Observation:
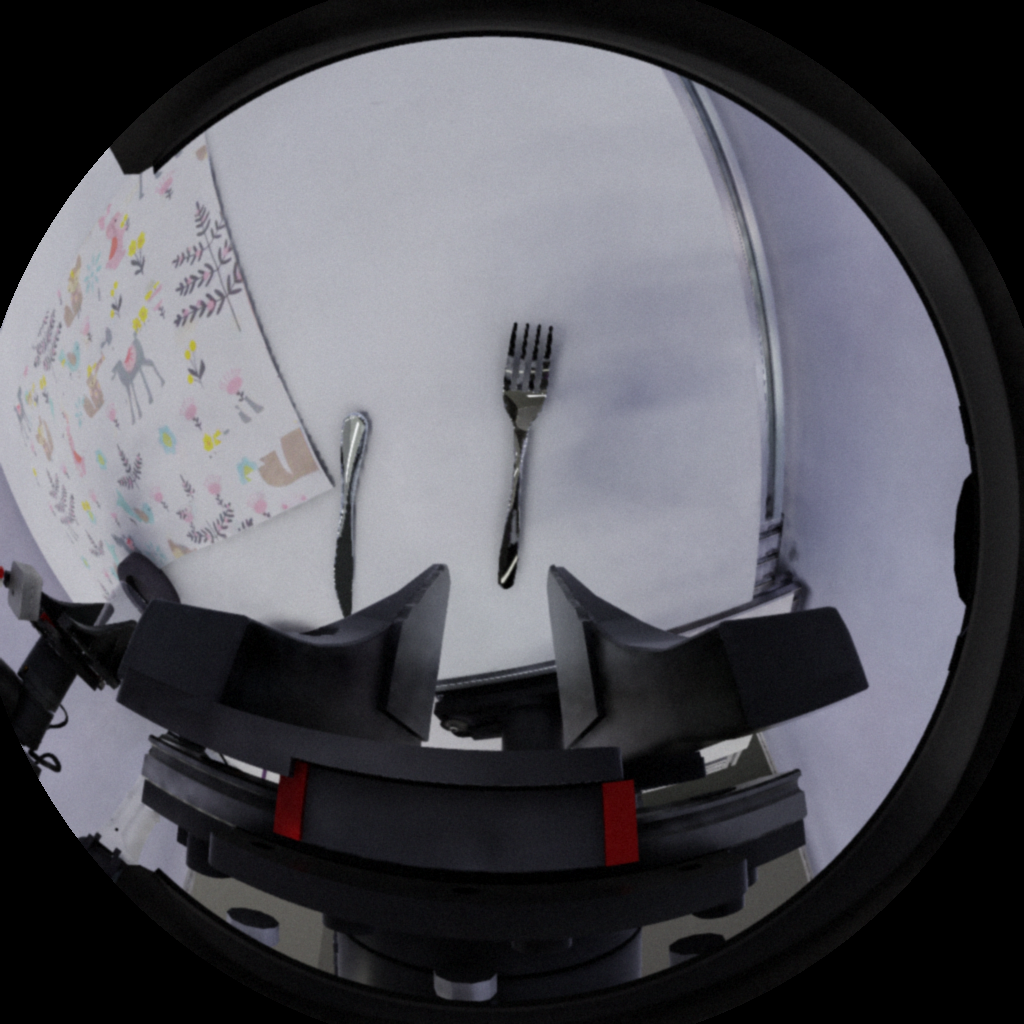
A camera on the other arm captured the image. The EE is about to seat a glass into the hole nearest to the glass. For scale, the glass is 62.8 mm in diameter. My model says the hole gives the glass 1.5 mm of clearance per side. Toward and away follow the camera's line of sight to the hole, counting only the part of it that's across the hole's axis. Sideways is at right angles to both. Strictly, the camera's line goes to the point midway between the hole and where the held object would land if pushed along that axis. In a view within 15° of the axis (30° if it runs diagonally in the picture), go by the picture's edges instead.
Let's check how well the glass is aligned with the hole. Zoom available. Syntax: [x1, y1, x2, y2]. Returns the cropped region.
[90, 550, 190, 650]
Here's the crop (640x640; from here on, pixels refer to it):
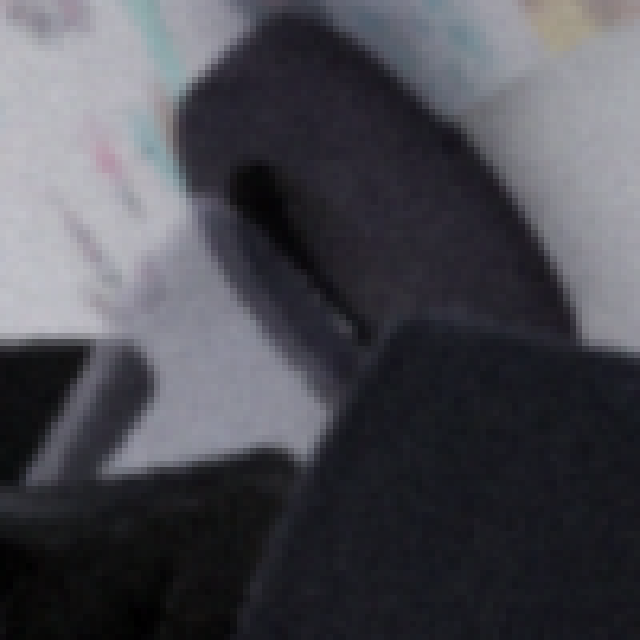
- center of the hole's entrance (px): (338, 302)
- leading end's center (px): (297, 321)
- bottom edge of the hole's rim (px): (447, 430)
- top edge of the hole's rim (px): (233, 170)
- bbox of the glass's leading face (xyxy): [193, 194, 408, 440]
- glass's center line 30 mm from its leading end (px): (210, 430)
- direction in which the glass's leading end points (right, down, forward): [0.10, -0.56, 0.82]
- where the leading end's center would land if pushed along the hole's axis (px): (318, 298)
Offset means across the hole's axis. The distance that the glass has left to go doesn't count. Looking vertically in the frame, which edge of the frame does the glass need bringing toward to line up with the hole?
The bottom edge
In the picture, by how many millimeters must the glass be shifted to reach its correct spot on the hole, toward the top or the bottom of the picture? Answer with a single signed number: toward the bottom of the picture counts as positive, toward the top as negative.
+3.5 mm
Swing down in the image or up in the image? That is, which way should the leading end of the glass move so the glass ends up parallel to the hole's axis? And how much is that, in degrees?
down, 2 deg
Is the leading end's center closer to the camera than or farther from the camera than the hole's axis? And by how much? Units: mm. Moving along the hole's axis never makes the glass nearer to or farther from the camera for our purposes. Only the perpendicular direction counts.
Hard to tell from this view: probably between 4.0 mm closer and 12.0 mm farther. I'd look again from closer, or from another side.
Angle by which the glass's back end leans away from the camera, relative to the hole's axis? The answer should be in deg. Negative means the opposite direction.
7
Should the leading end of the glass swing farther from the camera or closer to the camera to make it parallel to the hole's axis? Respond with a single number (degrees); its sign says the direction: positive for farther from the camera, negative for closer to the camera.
7
